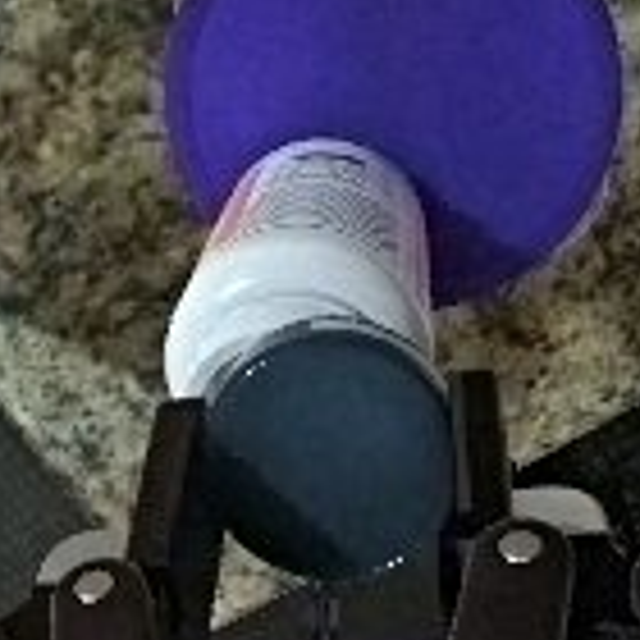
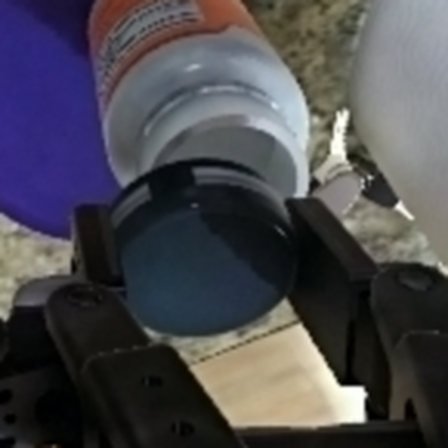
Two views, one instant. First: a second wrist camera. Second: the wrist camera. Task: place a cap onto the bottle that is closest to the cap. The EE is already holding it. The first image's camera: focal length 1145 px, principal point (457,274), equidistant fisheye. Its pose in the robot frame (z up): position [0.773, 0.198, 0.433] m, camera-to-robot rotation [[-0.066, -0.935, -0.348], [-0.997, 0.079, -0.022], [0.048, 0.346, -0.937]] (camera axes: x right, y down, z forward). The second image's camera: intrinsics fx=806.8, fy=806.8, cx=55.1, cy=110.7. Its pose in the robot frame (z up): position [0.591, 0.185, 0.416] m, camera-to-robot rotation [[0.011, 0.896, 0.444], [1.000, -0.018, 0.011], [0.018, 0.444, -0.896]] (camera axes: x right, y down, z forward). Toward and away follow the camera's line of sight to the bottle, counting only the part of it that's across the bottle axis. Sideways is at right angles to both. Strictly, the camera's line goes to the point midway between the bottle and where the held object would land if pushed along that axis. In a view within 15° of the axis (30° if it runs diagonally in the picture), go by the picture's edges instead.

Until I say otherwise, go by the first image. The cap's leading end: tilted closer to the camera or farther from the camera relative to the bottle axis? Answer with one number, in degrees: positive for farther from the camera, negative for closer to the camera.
8
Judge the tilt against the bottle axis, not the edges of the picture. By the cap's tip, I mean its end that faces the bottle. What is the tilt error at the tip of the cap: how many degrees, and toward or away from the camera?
8° away from the camera
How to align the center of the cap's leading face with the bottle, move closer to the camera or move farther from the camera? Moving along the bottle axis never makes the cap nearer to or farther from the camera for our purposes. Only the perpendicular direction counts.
Farther
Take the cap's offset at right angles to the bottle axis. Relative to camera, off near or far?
Near
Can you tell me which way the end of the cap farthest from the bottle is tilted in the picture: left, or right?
Left
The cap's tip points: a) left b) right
b
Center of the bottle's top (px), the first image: (286,429)
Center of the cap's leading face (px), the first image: (336,435)
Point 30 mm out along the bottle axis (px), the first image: (269,527)
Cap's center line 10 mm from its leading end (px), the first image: (331,458)
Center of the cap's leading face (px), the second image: (192,228)
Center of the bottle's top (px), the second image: (227,187)
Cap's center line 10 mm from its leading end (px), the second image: (201,262)
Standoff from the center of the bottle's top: 10.1 mm
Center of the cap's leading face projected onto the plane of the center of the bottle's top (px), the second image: (184,202)
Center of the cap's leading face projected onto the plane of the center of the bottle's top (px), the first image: (339,406)
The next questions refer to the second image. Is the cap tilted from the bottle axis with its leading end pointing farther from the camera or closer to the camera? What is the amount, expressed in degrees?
Closer, 8 degrees
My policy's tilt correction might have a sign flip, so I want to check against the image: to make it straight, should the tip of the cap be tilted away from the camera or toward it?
The tip should be tilted away from the camera.
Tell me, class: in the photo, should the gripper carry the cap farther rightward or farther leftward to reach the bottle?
It should carry it farther rightward.
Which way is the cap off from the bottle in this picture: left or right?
left
